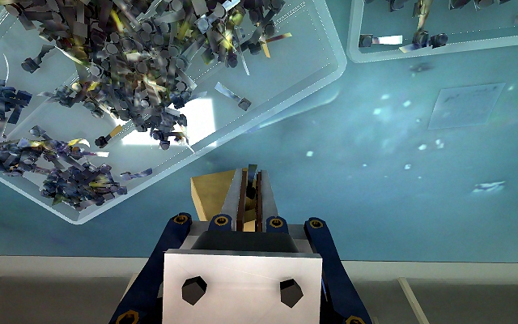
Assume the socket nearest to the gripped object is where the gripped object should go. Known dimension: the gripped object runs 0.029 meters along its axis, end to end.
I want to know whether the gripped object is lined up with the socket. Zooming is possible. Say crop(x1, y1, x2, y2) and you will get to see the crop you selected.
crop(190, 130, 290, 230)
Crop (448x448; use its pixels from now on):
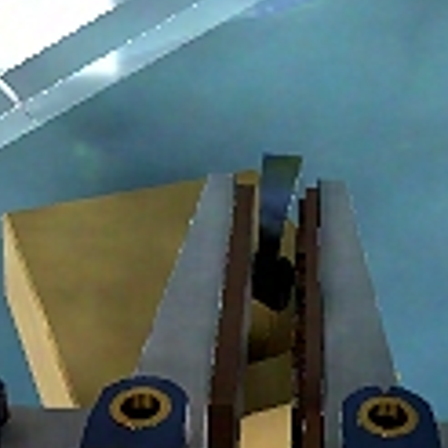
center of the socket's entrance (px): (255,331)
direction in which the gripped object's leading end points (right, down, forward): [-0.15, 0.84, 0.52]
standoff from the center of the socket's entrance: 9.5 mm
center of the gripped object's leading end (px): (270,296)
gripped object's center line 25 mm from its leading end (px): (291,171)
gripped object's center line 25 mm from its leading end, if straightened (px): (288,175)
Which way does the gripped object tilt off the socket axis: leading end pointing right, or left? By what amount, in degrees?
left, 1 deg
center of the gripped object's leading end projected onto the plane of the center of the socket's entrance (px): (263,336)
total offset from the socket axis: 1.8 mm
